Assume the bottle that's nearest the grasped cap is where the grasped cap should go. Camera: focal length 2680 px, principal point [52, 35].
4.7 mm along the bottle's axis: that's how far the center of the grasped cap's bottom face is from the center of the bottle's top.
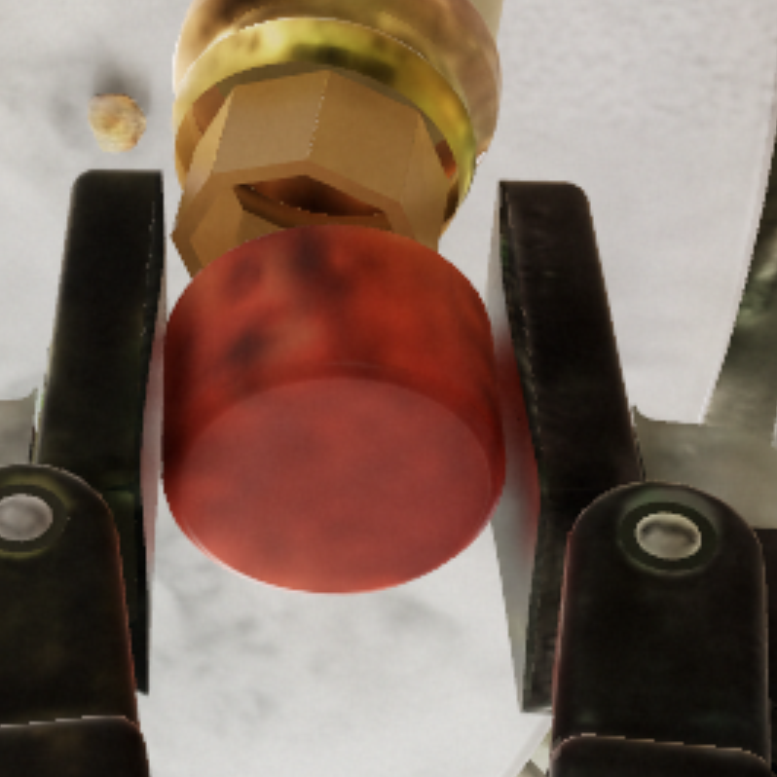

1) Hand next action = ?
Swing the grasped cap's rear end 11° to the left and 3° away from the viewer, pivoting on its leading end. Move the grasped cap 3.4 mm to the left and 3.7 mm toward the viewer. Then guide it straight on.
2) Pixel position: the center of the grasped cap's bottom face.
[327, 346]
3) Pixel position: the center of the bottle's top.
[300, 256]
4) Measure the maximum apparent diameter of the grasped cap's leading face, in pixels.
328
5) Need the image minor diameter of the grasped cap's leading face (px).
238
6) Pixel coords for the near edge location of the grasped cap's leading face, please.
[354, 223]
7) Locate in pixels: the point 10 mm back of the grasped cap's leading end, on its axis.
[334, 446]
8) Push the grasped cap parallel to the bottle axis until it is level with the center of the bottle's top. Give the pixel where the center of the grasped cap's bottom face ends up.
[337, 301]
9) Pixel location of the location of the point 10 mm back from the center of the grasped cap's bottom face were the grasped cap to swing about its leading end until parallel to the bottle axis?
[305, 447]
